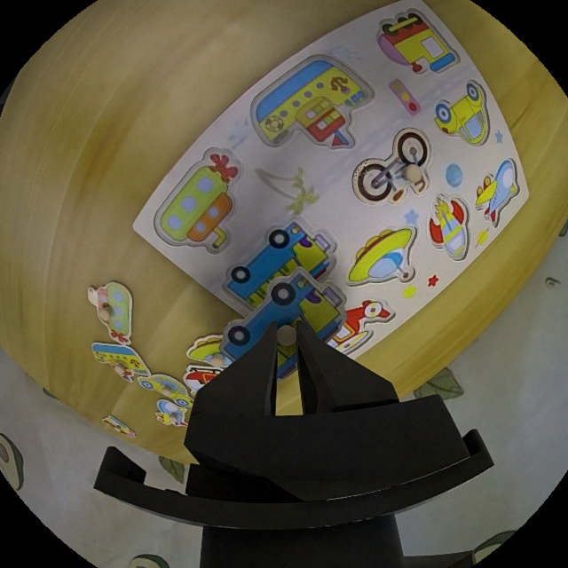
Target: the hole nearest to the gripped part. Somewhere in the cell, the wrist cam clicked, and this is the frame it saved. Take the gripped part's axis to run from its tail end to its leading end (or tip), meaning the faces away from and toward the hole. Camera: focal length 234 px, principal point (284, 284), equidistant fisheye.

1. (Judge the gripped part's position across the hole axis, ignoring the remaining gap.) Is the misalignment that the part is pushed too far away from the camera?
Yes

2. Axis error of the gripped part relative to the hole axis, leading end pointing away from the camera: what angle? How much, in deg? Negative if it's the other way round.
16

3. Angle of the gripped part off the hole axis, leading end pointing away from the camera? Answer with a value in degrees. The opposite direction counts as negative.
16
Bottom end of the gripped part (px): (285, 327)
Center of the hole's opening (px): (281, 271)
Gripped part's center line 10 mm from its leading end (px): (285, 334)
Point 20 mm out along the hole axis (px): (282, 285)
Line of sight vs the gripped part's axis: 23°
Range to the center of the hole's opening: 15.7 cm
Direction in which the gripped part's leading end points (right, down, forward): [-0.04, -0.21, 0.98]
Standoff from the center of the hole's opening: 32.3 mm
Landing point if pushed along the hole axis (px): (282, 298)
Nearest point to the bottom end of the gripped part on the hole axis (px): (283, 296)
